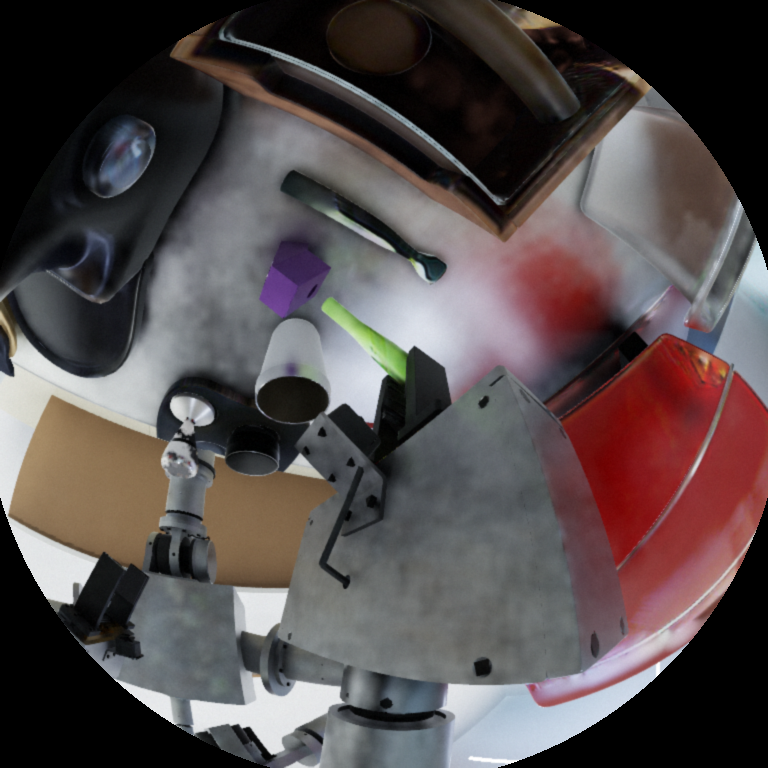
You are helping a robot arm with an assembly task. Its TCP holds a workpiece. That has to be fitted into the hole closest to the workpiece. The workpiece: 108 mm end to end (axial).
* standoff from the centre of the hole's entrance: 11.0 mm
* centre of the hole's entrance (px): [312, 291]
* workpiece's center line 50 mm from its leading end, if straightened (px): [380, 346]
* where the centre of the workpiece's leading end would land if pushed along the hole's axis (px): [312, 292]
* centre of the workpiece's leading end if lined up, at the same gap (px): [324, 300]

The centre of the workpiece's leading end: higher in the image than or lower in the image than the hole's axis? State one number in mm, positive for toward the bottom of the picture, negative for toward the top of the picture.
0.6

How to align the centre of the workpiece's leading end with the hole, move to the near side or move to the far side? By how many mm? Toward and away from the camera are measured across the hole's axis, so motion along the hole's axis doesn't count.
Can't tell exactly from this view: probably between 6.0 mm to the near side and 6.0 mm to the far side. A closer look or another angle would help.
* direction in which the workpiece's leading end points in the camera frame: [-0.76, -0.64, -0.16]
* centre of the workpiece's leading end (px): [324, 301]
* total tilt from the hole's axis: 2 degrees
